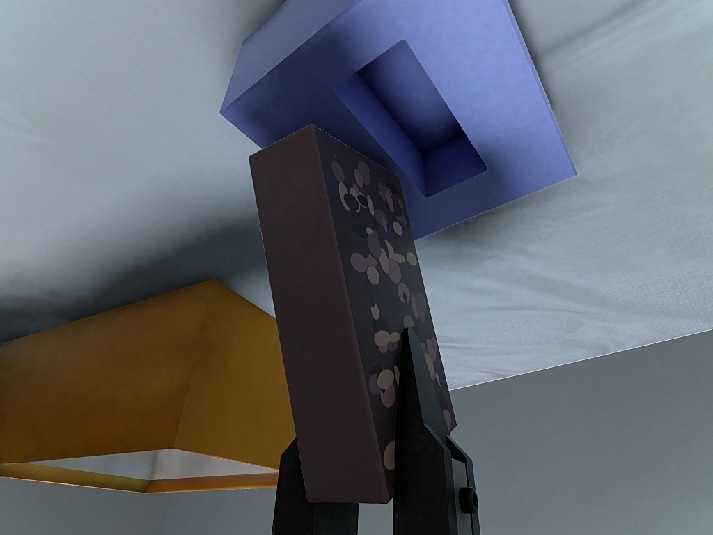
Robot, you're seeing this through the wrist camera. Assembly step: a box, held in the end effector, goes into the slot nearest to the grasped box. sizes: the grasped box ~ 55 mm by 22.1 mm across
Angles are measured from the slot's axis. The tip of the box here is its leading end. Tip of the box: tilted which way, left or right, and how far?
12° to the left

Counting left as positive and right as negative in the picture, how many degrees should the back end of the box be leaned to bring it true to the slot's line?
12°

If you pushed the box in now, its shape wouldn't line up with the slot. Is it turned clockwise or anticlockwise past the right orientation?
It's turned clockwise past it.

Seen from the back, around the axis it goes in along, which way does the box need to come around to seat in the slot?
Counterclockwise

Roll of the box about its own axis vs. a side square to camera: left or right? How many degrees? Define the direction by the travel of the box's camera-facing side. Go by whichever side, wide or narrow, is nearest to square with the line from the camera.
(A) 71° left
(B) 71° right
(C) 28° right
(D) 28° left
D

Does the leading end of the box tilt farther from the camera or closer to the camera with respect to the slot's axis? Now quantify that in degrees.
Closer, 25°

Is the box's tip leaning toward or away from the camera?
It's leaning toward the camera.

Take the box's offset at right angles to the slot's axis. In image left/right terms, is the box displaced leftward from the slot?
Yes

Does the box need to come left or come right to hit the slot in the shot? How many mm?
Right, 27 mm

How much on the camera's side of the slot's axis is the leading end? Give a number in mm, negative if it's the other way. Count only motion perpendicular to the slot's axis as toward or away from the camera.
0
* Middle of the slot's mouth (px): (417, 133)
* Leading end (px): (333, 167)
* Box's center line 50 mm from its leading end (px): (366, 322)
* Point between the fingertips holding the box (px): (374, 334)
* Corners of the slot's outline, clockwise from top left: (331, 89), (403, 37), (488, 169), (426, 198)
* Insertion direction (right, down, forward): [0.02, -0.84, 0.55]
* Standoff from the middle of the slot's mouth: 15 mm
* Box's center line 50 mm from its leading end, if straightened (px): (323, 306)
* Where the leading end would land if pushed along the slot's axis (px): (336, 136)
